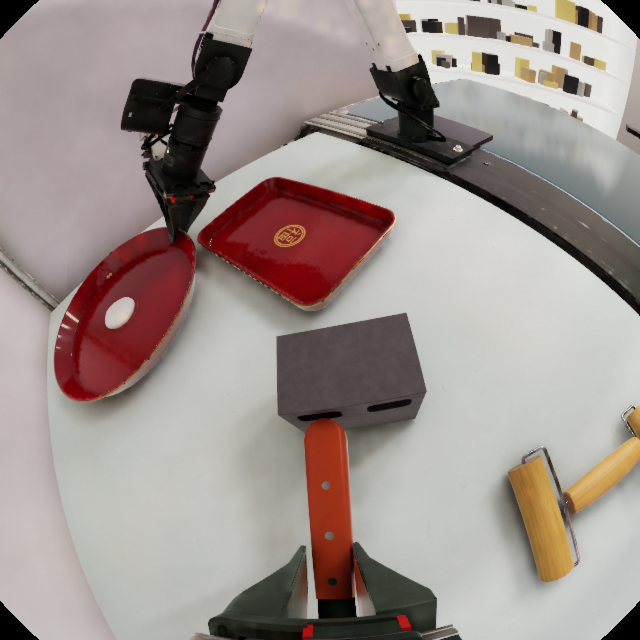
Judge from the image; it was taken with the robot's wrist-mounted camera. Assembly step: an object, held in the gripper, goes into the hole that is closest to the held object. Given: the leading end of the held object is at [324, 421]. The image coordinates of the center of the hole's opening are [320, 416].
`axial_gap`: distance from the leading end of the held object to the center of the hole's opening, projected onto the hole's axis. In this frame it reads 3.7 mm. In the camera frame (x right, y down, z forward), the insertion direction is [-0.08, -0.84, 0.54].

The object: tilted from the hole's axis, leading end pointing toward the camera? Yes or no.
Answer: No

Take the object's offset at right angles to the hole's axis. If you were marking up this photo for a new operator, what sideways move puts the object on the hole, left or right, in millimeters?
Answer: Left, 3 mm

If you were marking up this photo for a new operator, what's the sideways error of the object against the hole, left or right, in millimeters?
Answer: Right, 3 mm

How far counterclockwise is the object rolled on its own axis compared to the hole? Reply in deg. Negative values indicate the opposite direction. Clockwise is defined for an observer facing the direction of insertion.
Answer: 0

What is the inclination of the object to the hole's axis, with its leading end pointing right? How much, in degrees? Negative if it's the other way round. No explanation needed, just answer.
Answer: +1

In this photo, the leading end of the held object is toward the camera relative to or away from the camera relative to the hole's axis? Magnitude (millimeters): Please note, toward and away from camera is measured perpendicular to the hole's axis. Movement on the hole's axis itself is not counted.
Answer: Can't tell exactly from this view: probably between 8 mm toward and 3 mm away. I'd look again from closer, or from another side.
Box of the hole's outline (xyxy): [296, 411, 342, 421]
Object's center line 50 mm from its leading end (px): [329, 498]
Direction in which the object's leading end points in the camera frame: [-0.05, -0.78, 0.62]
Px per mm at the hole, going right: 1.5
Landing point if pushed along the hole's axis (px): [324, 416]
